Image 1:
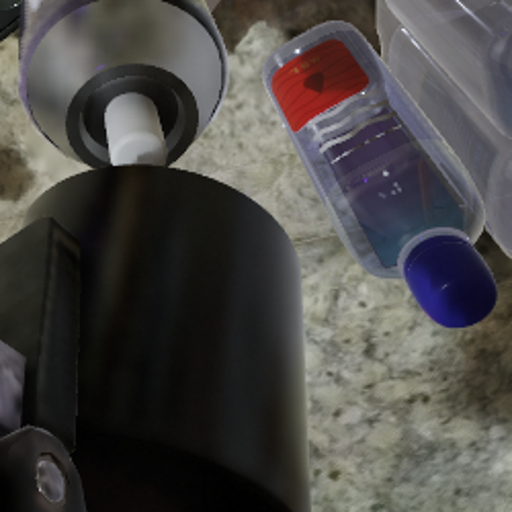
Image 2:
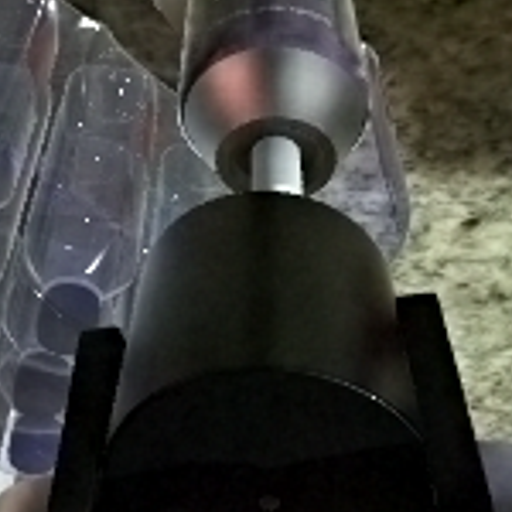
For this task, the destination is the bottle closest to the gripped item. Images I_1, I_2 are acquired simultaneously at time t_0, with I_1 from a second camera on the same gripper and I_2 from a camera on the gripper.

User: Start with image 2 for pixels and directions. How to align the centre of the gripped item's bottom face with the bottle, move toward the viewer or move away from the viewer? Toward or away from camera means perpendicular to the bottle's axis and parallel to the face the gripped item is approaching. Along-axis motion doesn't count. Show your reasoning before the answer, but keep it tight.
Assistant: Image 2: leading end at [264, 299], bottle at [277, 204]
Image 1: leading end at [154, 268], bottle at [139, 158]
Let g be the gap along the axis, d the offset away from image 2's camera, and s the offset to the right in image 2
s ≈ -3.6 mm
In image 2 it looks 18.9 mm out along the axis: 0.74 g + 0.67 d + 0.01 s = 18.9
In image 1 it looks -1.1 mm across the axis (right is positive): 0.93 d - 0.37 s = -1.1
Solving: g = 28.0 mm, d = -2.6 mm
Answer: away

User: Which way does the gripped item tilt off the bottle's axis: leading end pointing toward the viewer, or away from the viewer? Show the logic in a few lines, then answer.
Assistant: If it were straight, the gripped item would be seen about 54° from end-on
It's seen about 39° from end-on
Its rear end leans 54 - 39 = 15° toward the viewer, so its leading end points away from the viewer
Answer: away

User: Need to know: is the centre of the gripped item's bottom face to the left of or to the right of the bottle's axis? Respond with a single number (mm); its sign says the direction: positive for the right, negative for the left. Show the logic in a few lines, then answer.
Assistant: Leading end at [264, 299], bottle at [277, 204]
Gap along the axis ≈ 27.8 mm
Pushed straight on, it lands at [262, 197]
Its miss has a component of 15.6 px to the left
Scale that way ≈ 4.31 px/mm
Offset = 15.6 / 4.31 = 3.6 mm
Answer: -3.6

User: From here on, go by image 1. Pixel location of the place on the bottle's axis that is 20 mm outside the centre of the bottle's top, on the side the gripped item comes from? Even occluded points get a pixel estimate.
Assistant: [151, 221]

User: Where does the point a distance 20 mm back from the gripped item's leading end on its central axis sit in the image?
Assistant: [141, 367]

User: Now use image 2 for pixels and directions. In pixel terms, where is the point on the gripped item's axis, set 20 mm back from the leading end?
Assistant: [266, 372]

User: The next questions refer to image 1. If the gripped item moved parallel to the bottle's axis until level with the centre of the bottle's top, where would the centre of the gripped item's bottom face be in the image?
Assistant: [137, 176]

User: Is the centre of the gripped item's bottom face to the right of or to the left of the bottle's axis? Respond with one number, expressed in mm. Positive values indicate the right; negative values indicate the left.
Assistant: -1.1

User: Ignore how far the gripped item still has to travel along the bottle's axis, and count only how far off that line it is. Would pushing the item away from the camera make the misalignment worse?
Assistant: Yes

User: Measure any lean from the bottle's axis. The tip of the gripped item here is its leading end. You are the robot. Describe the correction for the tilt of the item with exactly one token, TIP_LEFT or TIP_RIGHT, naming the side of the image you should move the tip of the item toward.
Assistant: TIP_LEFT
